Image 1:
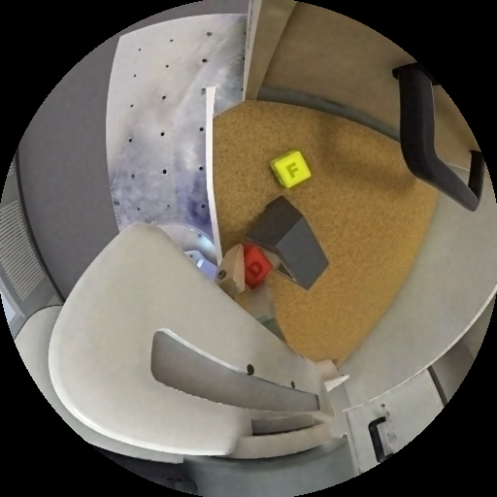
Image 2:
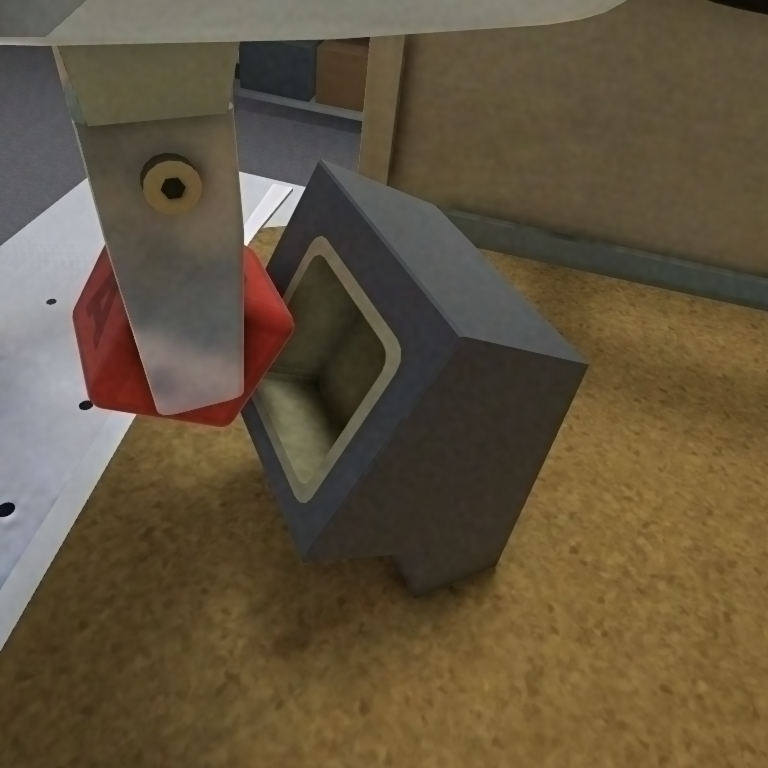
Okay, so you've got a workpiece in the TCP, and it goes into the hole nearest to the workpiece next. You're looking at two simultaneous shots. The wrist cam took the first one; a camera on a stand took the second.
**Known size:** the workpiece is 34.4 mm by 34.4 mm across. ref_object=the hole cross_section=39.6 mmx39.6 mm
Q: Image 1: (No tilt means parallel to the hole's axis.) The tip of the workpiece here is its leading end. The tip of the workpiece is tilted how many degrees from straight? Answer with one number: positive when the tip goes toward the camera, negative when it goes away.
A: -5°

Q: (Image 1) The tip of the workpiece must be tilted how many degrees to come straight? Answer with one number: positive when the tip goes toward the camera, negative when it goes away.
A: +5°

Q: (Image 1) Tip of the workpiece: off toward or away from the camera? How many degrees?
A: Away, 5°

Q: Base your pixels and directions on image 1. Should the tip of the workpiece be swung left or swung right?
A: It should be swung right.

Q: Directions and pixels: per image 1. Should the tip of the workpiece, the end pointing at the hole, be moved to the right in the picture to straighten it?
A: Yes

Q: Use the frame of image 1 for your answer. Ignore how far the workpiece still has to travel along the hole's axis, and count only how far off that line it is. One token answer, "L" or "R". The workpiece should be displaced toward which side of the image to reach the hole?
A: R

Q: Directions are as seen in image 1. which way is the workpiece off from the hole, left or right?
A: left

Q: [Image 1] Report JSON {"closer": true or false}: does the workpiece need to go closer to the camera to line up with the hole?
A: {"closer": false}

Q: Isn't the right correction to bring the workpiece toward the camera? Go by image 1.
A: No

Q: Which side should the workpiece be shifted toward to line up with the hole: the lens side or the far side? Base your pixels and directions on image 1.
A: the far side
